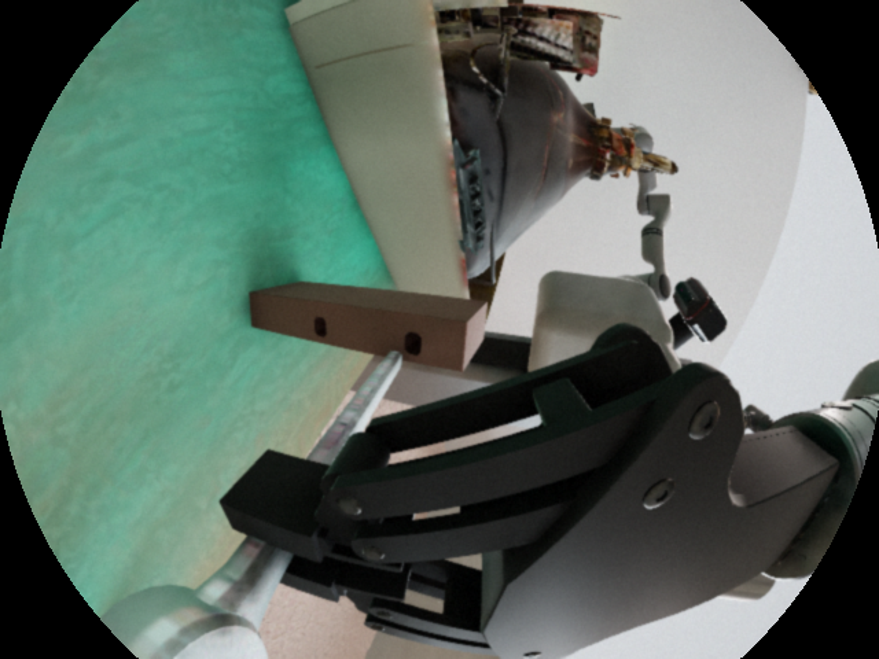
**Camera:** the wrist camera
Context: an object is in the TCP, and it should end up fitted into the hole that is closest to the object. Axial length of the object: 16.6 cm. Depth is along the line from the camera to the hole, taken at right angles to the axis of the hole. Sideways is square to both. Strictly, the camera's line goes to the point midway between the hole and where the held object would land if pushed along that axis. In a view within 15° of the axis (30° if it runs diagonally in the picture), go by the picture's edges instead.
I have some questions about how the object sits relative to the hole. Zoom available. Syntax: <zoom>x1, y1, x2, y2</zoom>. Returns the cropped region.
<zoom>330, 280, 470, 420</zoom>
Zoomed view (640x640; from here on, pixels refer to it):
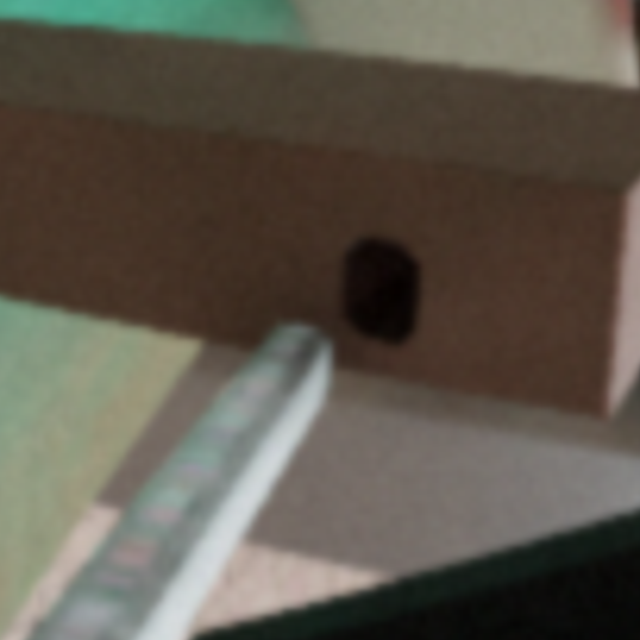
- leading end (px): (300, 362)
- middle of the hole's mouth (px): (379, 291)
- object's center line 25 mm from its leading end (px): (240, 450)
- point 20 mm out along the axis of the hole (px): (298, 351)
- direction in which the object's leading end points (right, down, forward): [0.09, -0.24, 0.97]
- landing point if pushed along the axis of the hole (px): (315, 350)
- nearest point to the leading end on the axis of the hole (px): (365, 301)
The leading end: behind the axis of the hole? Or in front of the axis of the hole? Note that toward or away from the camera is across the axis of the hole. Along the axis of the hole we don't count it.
behind
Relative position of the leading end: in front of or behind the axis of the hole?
behind
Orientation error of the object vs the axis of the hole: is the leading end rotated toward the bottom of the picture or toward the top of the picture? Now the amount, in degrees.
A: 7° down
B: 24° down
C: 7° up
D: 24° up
C
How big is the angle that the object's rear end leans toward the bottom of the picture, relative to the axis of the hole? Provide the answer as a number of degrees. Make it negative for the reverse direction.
7
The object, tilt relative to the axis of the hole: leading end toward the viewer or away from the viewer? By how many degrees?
11° away
